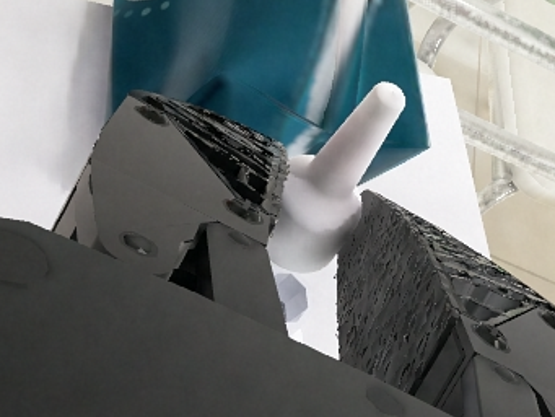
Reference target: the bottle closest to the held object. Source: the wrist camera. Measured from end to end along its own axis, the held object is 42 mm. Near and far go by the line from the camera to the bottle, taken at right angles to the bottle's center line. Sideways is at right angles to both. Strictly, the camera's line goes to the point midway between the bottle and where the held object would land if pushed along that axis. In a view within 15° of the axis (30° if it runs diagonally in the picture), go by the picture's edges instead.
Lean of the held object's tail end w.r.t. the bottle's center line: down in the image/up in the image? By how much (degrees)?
8° up
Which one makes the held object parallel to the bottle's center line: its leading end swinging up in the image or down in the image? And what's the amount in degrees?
8° up
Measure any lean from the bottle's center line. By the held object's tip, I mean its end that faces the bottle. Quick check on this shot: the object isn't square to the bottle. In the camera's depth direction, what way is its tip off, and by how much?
Toward the camera, 9°
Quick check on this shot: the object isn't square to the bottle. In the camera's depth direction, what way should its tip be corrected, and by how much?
Away from the camera, 9°
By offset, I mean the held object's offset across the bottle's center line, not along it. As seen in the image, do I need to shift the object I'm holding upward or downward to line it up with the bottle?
downward
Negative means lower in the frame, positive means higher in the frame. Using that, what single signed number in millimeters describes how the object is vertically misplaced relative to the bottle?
+9.1 mm
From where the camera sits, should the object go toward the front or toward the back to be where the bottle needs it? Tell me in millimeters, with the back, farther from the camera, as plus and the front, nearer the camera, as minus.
+4.5 mm
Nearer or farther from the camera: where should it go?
farther
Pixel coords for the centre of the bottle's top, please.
(284, 297)
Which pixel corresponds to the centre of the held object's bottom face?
(290, 234)
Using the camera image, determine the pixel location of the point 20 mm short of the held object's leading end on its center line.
(335, 172)
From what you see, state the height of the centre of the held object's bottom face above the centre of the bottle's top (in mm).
23.6
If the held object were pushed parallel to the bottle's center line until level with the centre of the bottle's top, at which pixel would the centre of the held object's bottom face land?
(245, 276)
